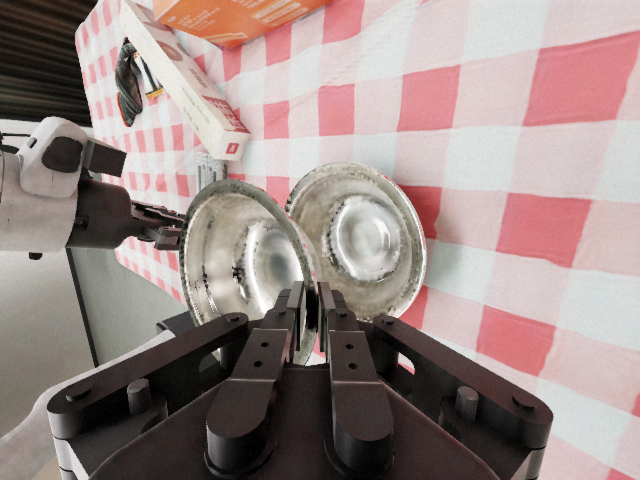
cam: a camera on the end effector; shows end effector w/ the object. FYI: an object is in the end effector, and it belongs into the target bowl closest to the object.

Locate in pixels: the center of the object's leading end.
(280, 269)

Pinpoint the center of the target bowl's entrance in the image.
(339, 248)

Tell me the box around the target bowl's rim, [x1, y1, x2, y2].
[286, 170, 413, 320]

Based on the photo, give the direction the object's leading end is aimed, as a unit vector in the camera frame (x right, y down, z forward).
[0.58, -0.14, 0.80]

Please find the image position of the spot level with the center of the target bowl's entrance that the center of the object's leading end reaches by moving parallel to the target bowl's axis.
(311, 257)

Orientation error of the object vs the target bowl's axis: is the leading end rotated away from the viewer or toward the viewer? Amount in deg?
5° away

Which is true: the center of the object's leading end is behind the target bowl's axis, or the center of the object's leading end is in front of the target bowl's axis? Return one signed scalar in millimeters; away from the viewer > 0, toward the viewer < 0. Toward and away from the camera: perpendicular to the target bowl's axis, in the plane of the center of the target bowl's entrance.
33

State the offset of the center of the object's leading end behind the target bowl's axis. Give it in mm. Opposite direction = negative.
33

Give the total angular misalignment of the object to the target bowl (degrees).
5
